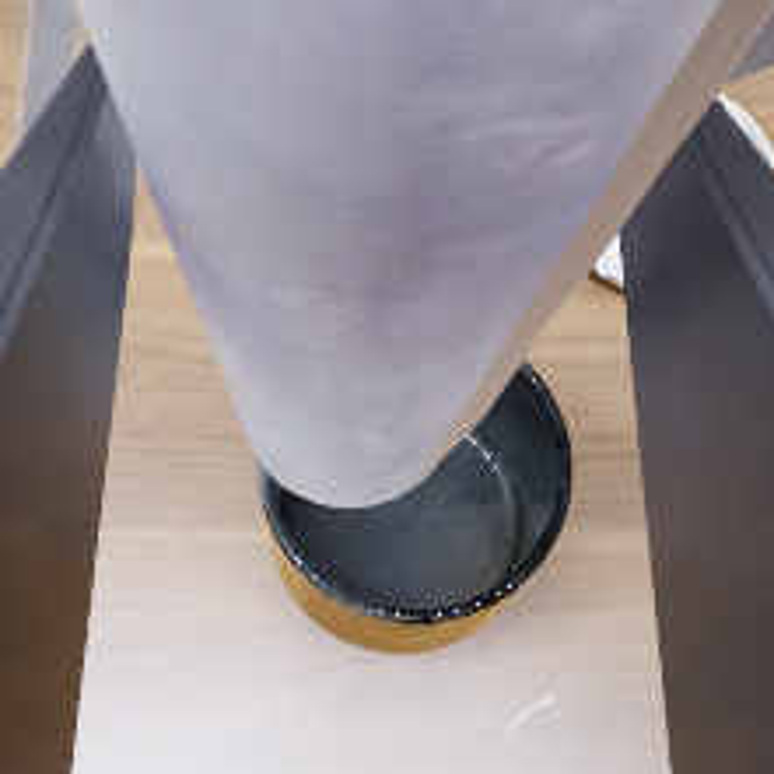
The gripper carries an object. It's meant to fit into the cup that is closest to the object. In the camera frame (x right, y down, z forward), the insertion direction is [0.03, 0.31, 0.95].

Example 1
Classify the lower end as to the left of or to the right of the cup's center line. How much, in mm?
20.7 mm left

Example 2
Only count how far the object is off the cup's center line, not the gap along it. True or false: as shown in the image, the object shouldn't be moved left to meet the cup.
True

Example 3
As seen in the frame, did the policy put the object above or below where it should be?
Below

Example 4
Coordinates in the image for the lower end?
[349, 399]

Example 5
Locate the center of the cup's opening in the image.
[414, 461]

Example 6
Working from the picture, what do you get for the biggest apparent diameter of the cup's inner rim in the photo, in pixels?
296

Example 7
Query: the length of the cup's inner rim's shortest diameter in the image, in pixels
285

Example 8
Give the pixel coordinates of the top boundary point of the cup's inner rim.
[410, 321]

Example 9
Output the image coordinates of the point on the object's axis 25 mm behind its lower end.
[351, 378]

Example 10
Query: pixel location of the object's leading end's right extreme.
[458, 398]

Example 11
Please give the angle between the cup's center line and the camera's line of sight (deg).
13.0

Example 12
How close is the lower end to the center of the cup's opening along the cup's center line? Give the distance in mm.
Hard to tell from nearly end-on: about 95 to 138 mm. A look from the side would settle it.

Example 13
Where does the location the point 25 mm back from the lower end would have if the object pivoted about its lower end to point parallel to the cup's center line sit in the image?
[350, 365]

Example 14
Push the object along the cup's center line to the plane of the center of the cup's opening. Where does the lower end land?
[343, 504]
